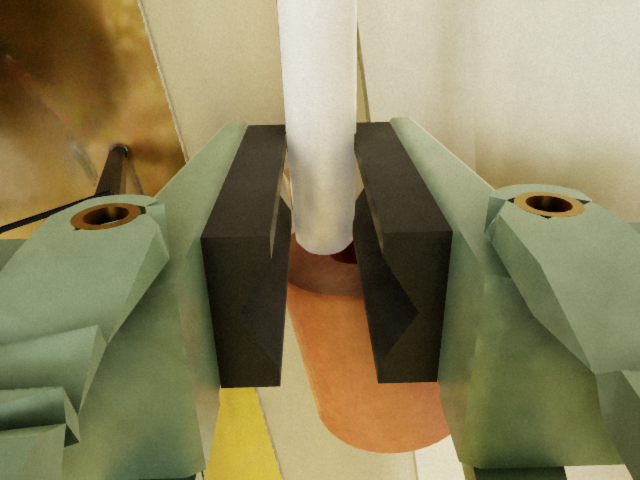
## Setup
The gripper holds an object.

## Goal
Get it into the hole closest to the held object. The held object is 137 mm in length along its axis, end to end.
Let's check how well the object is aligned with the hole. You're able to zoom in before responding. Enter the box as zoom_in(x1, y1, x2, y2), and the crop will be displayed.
zoom_in(130, 50, 480, 400)
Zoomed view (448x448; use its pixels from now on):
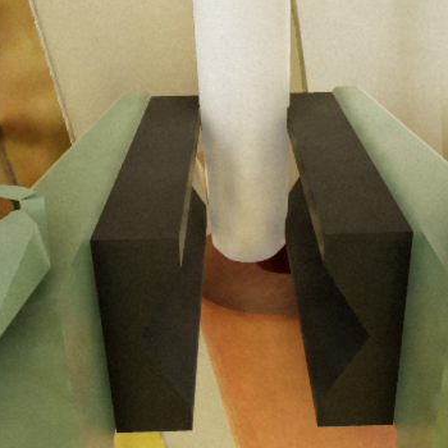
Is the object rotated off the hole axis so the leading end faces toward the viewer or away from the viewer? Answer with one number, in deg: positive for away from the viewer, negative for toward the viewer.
5
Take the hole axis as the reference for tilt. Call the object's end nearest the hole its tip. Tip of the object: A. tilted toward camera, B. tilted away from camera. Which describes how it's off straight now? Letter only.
B
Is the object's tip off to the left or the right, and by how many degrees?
The left, 9°
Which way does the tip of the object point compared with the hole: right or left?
Left
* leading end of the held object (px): (249, 245)
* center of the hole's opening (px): (302, 245)
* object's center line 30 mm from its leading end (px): (243, 63)
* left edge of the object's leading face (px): (212, 247)
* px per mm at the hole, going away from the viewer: 2.9
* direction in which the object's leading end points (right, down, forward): [0.04, 0.84, 0.54]
